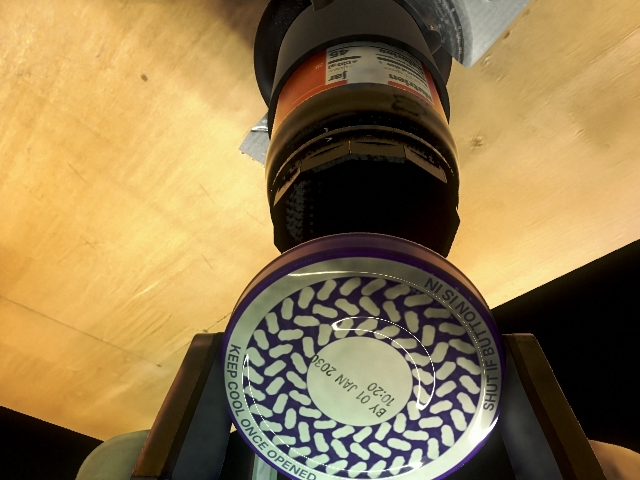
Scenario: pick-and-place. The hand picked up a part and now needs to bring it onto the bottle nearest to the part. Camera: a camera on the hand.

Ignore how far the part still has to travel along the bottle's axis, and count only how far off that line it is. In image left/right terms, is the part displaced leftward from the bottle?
Yes
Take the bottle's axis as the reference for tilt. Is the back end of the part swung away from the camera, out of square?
No
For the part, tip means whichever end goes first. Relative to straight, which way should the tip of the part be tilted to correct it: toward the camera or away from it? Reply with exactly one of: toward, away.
toward
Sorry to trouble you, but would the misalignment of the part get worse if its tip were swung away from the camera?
Yes
